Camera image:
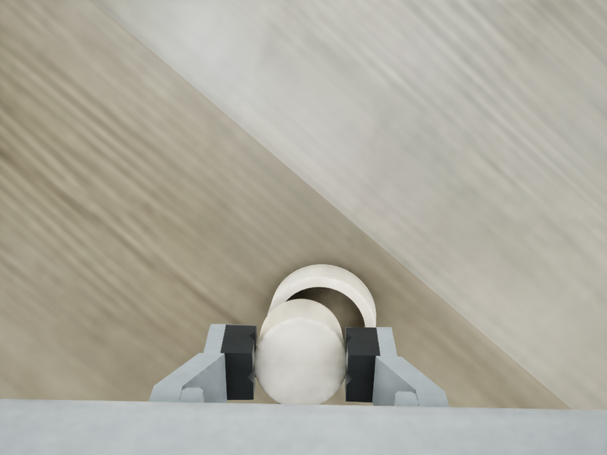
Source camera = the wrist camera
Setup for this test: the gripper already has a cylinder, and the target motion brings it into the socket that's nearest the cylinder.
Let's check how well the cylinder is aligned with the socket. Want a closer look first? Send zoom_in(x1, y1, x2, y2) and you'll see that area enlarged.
zoom_in(190, 225, 420, 455)
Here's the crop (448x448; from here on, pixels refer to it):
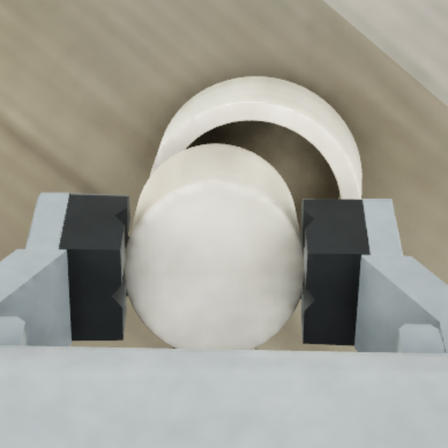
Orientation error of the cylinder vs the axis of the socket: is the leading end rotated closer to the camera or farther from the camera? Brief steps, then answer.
If it were straight, the cylinder would be seen about 26° from end-on
It's seen about 16° from end-on
Its tail end leans 26 - 16 = 10° closer to the camera, so its leading end points farther from the camera
Final answer: Farther
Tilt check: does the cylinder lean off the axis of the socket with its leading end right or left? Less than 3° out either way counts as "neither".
Left
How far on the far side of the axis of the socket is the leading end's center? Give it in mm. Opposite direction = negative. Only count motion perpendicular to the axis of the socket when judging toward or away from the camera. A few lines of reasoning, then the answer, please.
Leading end at (215, 221), socket at (253, 203)
Gap along the axis ≈ 7.2 mm
Pushed straight in, it lands at (220, 204)
Its miss has a component of 8.0 px farther from the camera
Scale that way ≈ 4.88 px/mm
Offset = 8.0 / 4.88 = 1.6 mm
Final answer: 1.6
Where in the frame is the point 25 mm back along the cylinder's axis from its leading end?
(214, 263)
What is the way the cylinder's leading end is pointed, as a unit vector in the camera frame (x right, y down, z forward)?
[0.00, -0.11, 0.99]
